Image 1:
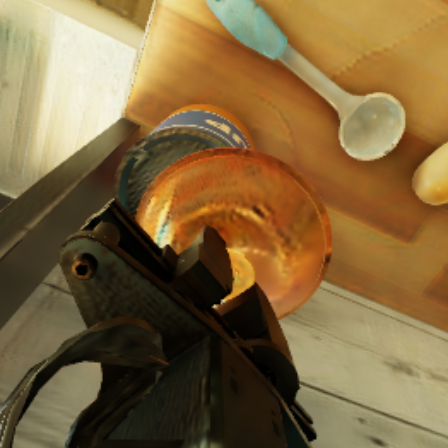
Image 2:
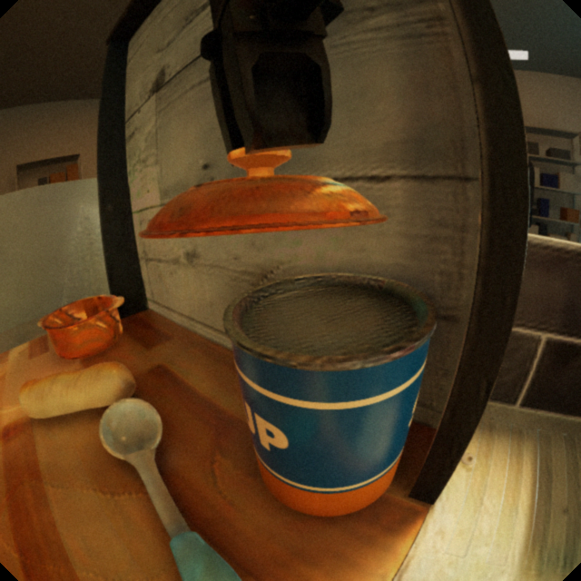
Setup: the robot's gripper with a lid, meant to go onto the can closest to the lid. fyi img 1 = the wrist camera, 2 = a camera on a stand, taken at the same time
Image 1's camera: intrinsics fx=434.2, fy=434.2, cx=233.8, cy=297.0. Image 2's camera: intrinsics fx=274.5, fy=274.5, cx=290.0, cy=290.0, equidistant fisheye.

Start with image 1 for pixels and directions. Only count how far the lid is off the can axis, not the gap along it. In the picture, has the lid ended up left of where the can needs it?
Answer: No
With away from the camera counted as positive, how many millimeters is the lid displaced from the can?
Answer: 3.2 mm
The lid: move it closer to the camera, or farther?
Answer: Closer
